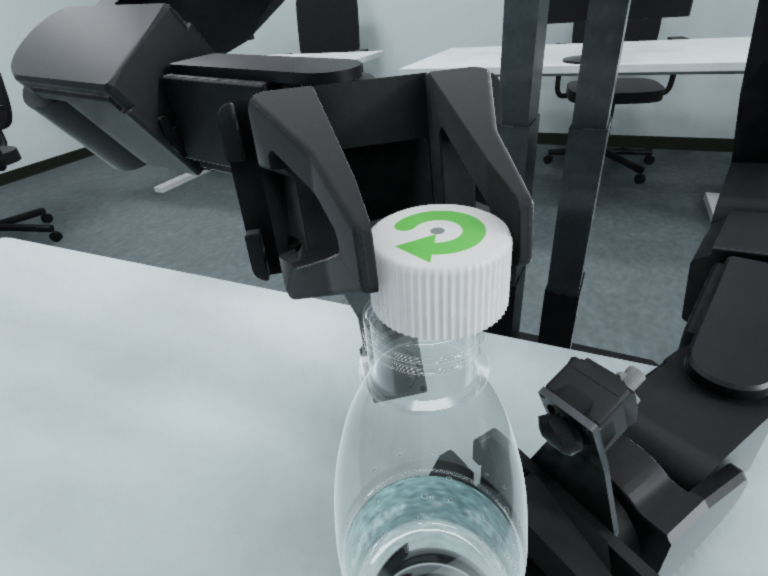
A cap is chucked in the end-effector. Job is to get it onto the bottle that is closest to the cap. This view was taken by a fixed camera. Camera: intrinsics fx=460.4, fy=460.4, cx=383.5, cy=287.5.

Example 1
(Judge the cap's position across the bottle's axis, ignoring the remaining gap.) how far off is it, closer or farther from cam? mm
farther, 2.1 mm
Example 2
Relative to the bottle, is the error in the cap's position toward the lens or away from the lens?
Away from the lens
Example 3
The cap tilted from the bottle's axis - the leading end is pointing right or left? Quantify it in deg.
0 degrees
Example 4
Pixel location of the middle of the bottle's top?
[421, 308]
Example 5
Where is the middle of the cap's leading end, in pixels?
[438, 296]
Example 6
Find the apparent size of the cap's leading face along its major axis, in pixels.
137 px
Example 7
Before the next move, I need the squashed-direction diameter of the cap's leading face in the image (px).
79 px
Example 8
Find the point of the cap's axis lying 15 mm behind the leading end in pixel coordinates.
[437, 239]
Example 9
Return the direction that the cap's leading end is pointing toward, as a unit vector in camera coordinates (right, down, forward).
[0.08, 0.83, 0.55]
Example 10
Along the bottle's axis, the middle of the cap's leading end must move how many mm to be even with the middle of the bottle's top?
2.0 mm
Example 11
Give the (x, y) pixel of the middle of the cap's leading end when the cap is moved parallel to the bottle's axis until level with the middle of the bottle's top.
[438, 303]
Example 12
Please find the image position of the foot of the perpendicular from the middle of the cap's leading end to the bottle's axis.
[421, 301]
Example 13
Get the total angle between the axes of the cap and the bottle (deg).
1 degree
